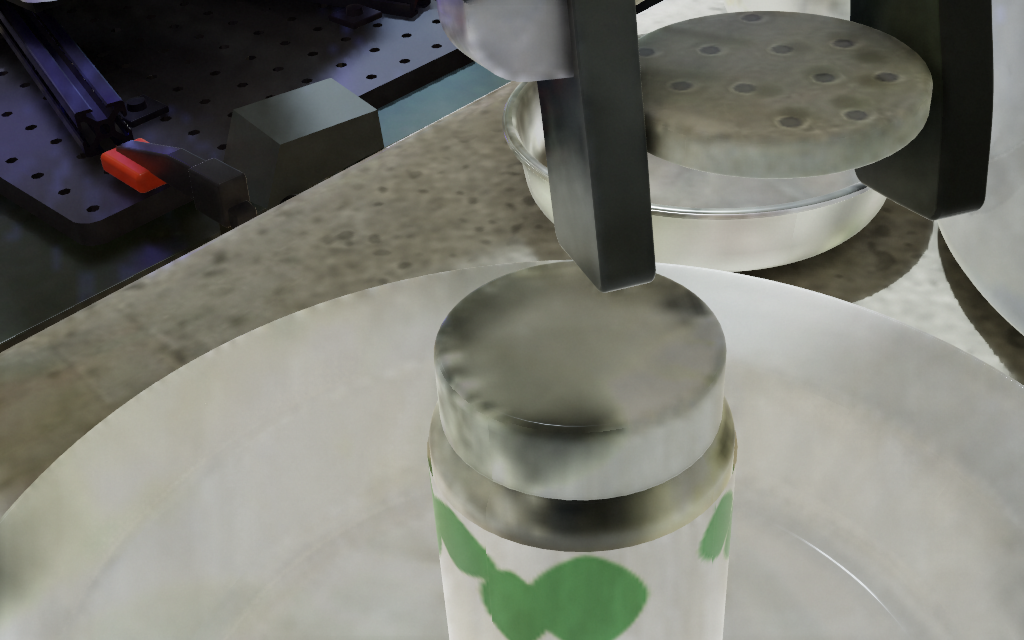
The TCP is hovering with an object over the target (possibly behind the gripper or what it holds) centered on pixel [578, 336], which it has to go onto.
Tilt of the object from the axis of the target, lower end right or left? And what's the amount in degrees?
1° right
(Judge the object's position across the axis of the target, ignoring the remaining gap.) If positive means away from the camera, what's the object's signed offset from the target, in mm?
+5 mm
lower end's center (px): (764, 105)
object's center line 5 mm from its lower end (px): (766, 68)
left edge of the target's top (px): (434, 331)
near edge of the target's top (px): (567, 432)
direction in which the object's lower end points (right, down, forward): [0.06, 0.81, 0.58]
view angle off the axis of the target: 53°
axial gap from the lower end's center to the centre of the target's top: 33 mm
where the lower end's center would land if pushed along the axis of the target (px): (747, 321)
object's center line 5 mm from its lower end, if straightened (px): (767, 68)
